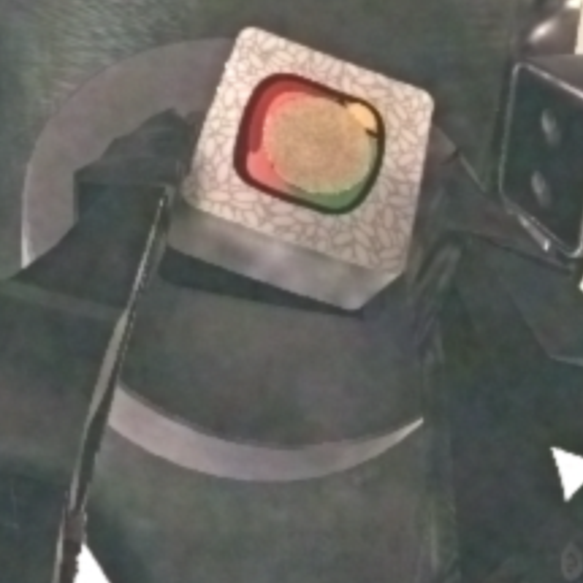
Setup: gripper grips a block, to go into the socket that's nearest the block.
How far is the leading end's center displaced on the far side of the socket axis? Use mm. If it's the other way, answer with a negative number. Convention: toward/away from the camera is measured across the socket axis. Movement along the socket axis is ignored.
0
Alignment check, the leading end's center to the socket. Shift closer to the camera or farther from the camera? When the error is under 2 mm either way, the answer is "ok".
ok
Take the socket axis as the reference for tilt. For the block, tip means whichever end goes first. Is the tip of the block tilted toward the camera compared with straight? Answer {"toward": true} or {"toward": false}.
{"toward": false}
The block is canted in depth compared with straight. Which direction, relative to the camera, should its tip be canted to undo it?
Toward the camera
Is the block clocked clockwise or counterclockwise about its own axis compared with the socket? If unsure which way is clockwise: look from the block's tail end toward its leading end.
clockwise
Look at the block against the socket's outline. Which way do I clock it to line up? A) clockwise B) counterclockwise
B
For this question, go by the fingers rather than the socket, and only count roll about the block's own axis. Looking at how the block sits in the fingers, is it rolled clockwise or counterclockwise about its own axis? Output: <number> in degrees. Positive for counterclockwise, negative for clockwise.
-8.2
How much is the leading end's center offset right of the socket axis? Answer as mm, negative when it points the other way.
0
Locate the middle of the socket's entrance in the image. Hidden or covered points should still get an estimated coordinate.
(278, 211)
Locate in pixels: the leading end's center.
(287, 194)
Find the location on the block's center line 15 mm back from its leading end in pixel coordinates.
(308, 160)
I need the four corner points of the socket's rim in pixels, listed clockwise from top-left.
(186, 107), (379, 151), (385, 322), (151, 280)
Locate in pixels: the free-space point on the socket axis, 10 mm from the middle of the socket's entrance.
(291, 182)
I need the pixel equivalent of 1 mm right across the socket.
5.2
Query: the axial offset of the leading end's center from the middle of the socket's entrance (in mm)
6
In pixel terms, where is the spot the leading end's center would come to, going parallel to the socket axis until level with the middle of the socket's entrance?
(279, 210)
